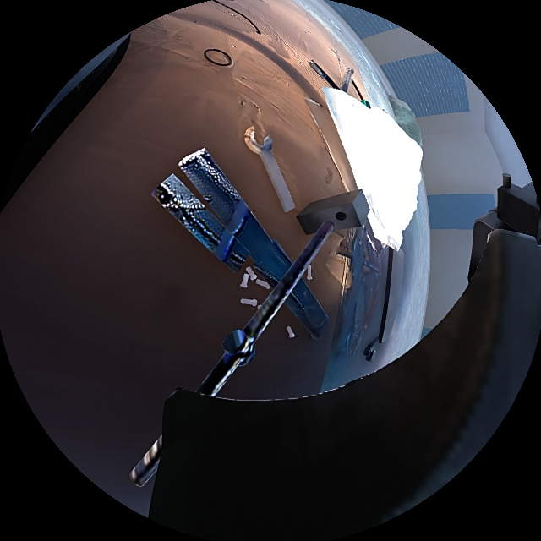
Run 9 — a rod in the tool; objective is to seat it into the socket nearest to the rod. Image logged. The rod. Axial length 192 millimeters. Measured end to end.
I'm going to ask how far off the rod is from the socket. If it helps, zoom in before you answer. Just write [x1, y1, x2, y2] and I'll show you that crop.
[280, 170, 380, 270]
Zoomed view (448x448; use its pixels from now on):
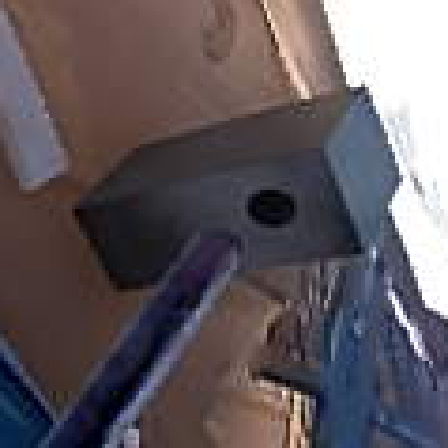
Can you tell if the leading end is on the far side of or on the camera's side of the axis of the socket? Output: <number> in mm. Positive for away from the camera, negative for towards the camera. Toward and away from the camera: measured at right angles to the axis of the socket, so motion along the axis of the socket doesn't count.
-2.8
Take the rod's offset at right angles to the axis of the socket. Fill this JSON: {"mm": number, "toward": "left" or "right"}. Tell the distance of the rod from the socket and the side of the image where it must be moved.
{"mm": 3.7, "toward": "right"}
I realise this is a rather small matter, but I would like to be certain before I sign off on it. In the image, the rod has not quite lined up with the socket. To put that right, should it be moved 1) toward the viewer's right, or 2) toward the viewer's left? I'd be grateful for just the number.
1
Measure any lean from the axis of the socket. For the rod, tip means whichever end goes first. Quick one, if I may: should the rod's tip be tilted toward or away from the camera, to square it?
Toward
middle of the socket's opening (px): (271, 208)
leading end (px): (217, 245)
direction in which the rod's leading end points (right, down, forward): [0.54, -0.67, 0.51]
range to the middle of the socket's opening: 15.7 cm
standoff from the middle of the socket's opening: 20.6 mm
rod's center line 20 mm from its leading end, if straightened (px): (163, 317)
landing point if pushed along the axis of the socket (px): (262, 185)
